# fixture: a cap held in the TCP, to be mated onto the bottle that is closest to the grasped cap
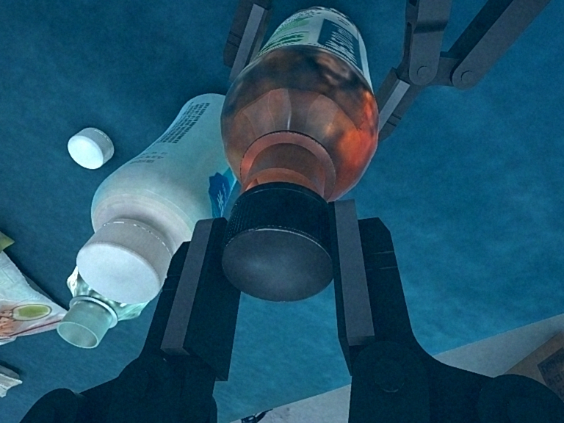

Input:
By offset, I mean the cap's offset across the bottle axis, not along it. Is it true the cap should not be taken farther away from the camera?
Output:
Yes
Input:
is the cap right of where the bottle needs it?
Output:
yes
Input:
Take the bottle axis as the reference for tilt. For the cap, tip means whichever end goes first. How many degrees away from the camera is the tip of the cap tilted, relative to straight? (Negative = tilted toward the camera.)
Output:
-5°
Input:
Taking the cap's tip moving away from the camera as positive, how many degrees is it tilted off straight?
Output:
-5°
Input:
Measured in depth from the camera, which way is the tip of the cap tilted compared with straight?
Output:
Toward the camera
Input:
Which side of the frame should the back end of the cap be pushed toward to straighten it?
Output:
Left
